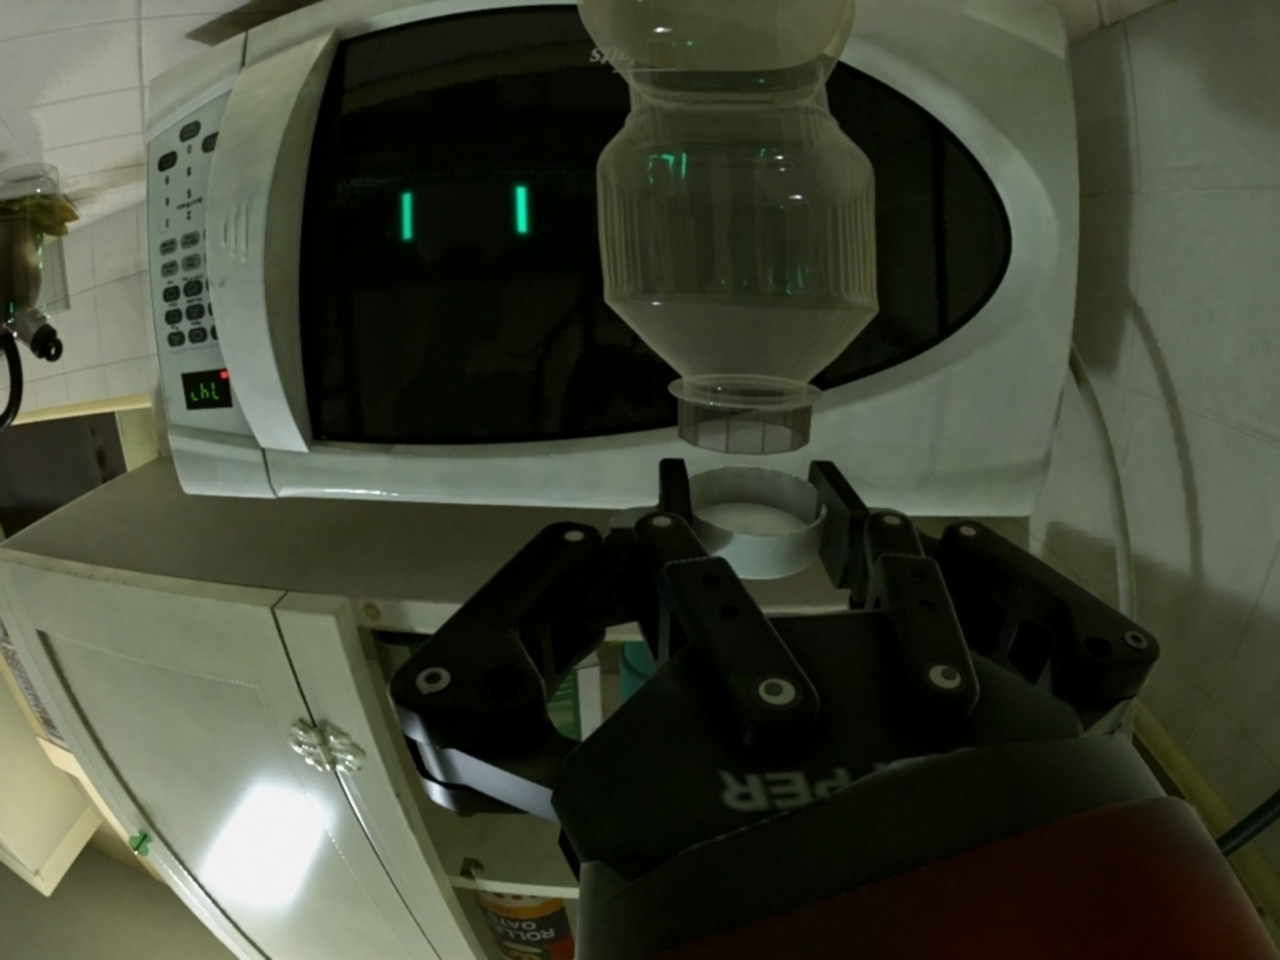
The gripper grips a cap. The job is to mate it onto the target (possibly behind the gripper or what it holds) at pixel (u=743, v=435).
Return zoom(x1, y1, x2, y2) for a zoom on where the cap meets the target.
zoom(630, 340, 910, 620)
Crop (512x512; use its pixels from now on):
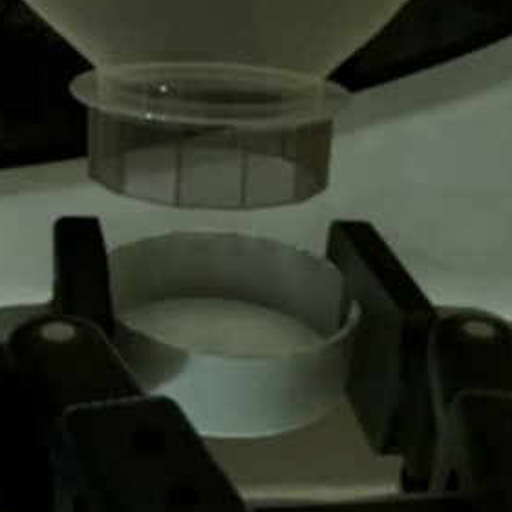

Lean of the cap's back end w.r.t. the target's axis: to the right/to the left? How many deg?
left, 2°

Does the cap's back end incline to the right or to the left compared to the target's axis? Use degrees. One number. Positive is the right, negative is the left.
-2

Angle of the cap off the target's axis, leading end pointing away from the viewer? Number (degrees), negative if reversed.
-6

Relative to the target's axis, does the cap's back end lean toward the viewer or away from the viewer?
away

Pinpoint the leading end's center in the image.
[227, 285]

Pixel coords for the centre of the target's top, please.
[207, 174]

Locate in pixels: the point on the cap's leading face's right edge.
[360, 299]

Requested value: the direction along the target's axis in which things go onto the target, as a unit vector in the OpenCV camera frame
[-0.01, -0.94, -0.34]

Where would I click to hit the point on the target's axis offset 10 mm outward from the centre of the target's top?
[204, 240]

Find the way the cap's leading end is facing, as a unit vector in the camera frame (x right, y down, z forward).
[0.01, -0.89, -0.45]

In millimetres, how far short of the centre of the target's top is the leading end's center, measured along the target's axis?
17.2 mm

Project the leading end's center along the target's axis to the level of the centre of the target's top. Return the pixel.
[234, 174]
